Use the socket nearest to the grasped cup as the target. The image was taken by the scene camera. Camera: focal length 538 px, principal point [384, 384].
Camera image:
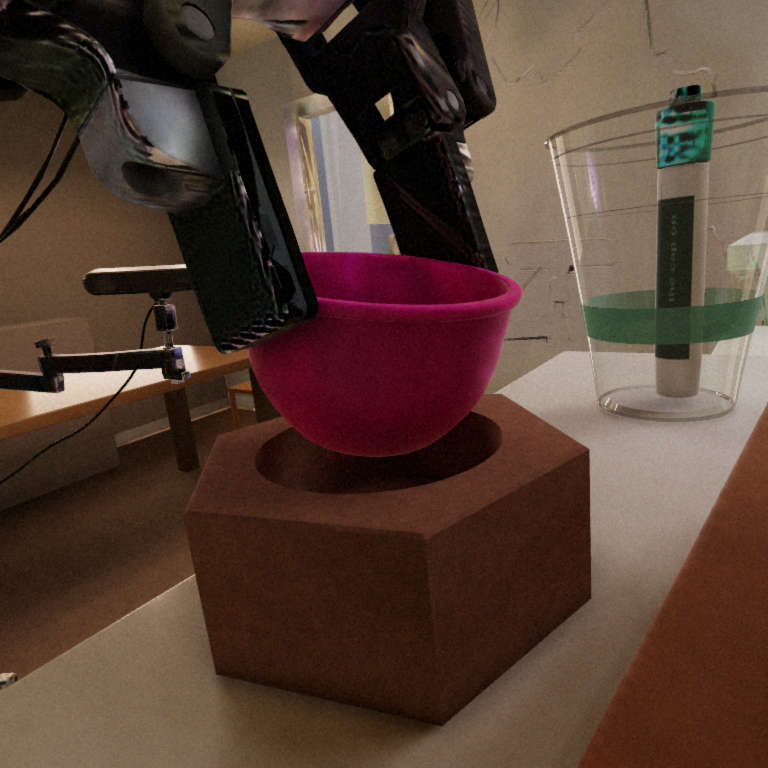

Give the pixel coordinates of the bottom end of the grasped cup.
[368, 422]
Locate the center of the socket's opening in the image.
[378, 439]
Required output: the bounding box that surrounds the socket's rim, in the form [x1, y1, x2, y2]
[254, 404, 502, 493]
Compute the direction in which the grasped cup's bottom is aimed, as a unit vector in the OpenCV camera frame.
[-0.07, 0.93, 0.37]
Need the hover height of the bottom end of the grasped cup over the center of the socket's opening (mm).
3
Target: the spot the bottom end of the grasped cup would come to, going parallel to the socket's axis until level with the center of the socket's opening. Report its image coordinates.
[370, 436]
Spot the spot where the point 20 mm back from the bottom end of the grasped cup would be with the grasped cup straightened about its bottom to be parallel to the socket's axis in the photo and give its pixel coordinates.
[359, 337]
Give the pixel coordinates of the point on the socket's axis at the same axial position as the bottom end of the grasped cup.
[376, 425]
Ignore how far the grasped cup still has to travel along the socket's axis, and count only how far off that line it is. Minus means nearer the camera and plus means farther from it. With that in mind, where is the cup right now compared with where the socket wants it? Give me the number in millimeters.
+3 mm
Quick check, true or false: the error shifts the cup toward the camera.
False
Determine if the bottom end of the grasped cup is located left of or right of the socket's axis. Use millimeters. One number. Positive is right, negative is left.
-2
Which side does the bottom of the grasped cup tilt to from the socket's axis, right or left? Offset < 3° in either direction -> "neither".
Left
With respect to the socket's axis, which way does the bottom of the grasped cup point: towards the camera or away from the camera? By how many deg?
8.6° away
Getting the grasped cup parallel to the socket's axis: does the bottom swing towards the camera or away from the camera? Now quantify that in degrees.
8.6° towards
